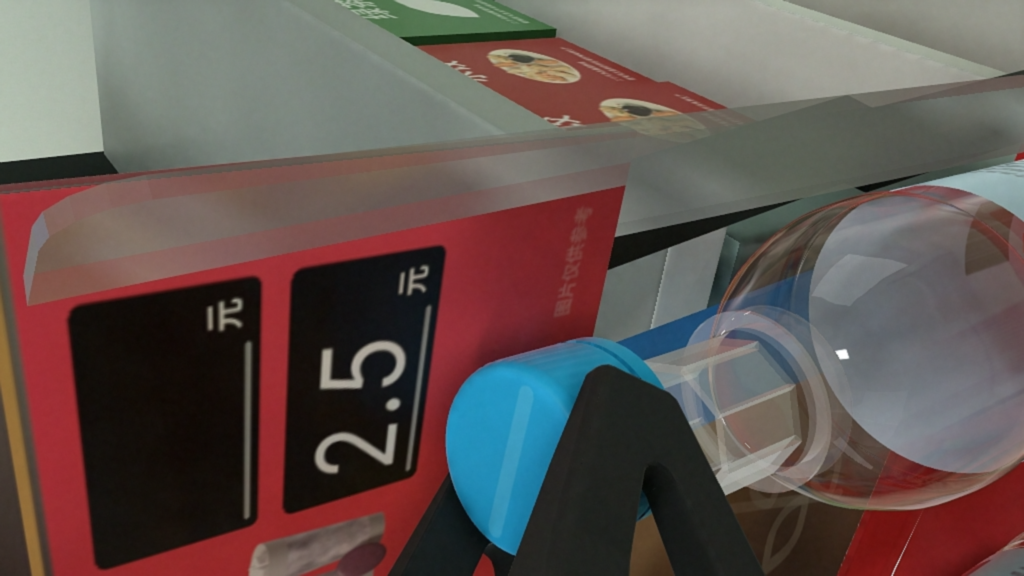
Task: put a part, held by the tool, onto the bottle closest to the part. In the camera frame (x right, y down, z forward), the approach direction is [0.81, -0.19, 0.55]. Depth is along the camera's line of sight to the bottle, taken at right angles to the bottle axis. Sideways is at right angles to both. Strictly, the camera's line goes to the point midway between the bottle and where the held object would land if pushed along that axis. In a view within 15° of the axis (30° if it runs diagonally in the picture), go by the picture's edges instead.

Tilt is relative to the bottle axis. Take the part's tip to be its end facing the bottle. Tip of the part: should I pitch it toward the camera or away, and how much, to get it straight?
Toward, 13°
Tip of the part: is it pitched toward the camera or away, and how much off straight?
Away, 13°
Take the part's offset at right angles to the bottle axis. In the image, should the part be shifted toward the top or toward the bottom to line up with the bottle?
Toward the bottom
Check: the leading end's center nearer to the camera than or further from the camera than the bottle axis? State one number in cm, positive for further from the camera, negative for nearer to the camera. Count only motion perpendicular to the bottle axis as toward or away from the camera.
0.3
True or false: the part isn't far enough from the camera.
False
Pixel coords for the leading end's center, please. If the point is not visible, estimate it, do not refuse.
(599, 430)
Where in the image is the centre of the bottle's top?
(671, 432)
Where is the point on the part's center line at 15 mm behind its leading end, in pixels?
(536, 454)
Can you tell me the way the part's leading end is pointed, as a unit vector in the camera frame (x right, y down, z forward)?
[0.68, -0.12, 0.72]
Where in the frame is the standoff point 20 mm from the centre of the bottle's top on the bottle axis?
(574, 470)
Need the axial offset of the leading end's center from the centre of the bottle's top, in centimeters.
1.1 cm
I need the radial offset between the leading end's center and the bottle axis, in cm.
0.5 cm
